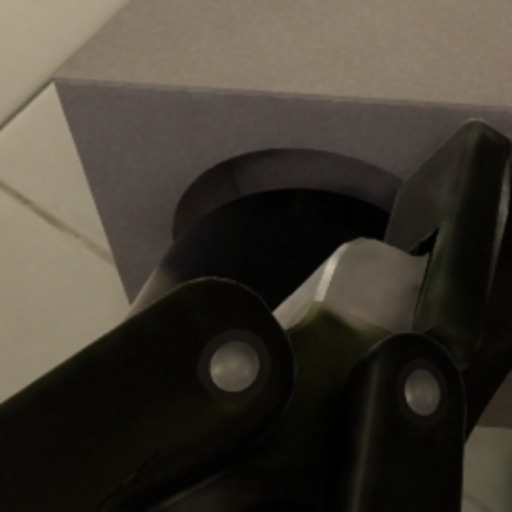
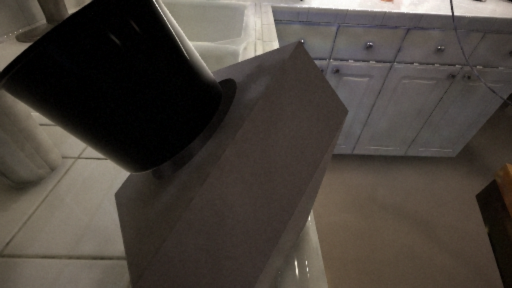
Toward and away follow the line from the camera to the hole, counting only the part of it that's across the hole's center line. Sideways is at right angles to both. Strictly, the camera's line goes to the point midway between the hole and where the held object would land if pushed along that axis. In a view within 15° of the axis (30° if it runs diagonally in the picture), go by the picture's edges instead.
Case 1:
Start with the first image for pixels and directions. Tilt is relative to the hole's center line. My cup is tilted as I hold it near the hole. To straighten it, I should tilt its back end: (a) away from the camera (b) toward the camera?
a
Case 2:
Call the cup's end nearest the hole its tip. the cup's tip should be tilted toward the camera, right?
yes
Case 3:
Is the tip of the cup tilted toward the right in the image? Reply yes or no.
no
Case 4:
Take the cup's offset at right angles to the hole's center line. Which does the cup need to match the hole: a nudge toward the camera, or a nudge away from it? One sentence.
It needs a nudge toward the camera.
